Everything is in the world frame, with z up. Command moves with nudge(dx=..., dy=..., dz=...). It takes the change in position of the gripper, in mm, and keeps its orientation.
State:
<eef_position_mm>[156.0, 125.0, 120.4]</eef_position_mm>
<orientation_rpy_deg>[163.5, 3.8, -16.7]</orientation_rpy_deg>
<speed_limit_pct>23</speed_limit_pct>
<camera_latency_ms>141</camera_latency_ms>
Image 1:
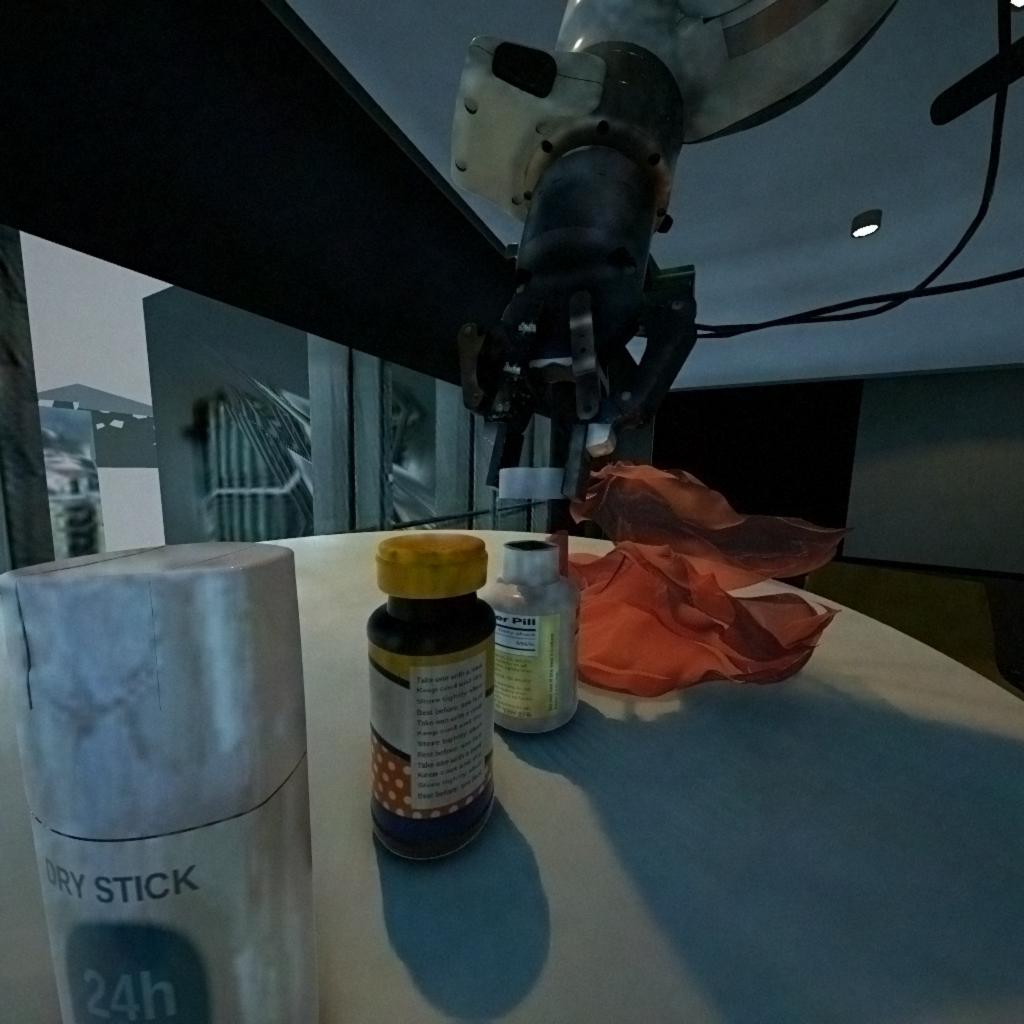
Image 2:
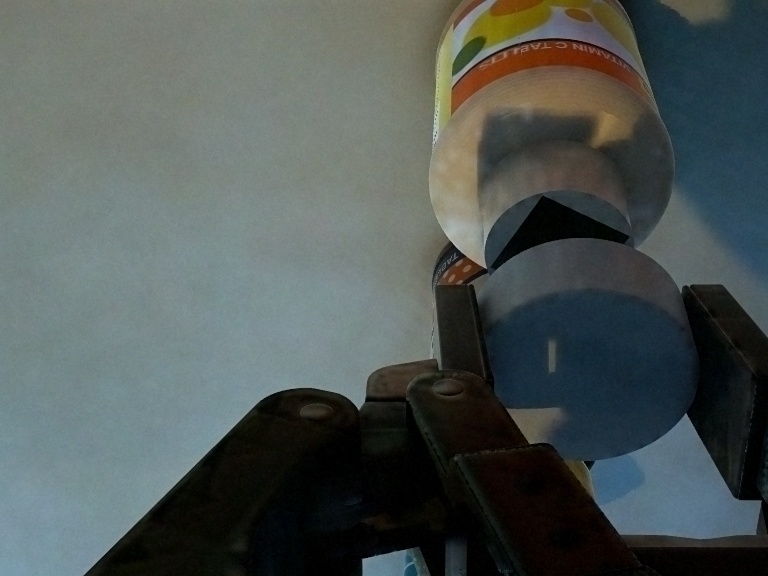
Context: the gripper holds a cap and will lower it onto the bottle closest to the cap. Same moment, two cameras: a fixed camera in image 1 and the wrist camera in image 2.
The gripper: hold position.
nudge(dx=0.0, dy=0.0, dz=0.0)
